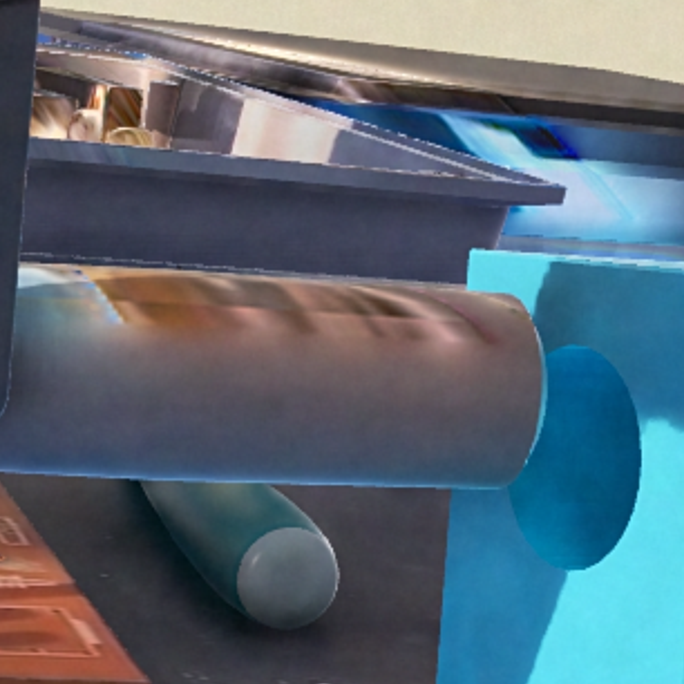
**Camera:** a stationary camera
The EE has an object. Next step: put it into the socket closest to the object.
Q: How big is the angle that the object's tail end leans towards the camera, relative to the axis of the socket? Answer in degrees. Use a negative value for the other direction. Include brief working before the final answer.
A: Leading end at (516, 391)
30 mm back along its center line: (187, 375)
If it were straight, that would be at (214, 384)
The difference has a component of 34.3 px away from the camera
At about 5.66 px/mm, that's 34.3 / 5.66 = 6.1 mm
Its tail end leans asin(6.1 / 30) = 12° that way, so its leading end points towards the camera
Answer: -12
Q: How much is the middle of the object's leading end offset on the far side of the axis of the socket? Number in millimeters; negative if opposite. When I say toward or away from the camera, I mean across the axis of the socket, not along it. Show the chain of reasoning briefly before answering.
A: Leading end at (516, 391), socket at (570, 458)
Gap along the axis ≈ 4.7 mm
Pushed straight in, it lands at (559, 392)
Its miss has a component of 11.8 px away from the camera
Scale that way ≈ 6.79 px/mm
Offset = 11.8 / 6.79 = 1.7 mm
Answer: +1.7
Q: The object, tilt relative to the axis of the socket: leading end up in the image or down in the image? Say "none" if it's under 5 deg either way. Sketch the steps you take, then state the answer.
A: Leading end at (516, 391)
30 mm back along its center line: (187, 375)
If it were straight, that would be at (214, 384)
The difference has a component of 9.2 px up in the image
At about 12.14 px/mm, that's 9.2 / 12.14 = 0.8 mm
Its tail end leans asin(0.8 / 30) = 2° that way, so its leading end points down in the image
Answer: none
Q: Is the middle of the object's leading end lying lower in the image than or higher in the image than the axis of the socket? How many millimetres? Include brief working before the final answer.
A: Leading end at (516, 391), socket at (570, 458)
Gap along the axis ≈ 4.7 mm
Pushed straight in, it lands at (559, 392)
Its miss has a component of 65.0 px up in the image
Scale that way ≈ 11.31 px/mm
Offset = 65.0 / 11.31 = 5.7 mm
Answer: Higher, 5.7 mm
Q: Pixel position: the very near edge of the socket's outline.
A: (641, 460)
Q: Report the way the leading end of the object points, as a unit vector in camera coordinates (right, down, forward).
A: [0.94, 0.04, 0.33]
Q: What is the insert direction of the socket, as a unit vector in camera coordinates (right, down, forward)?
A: [0.86, 0.02, 0.51]
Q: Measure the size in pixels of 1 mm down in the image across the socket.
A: 11.3
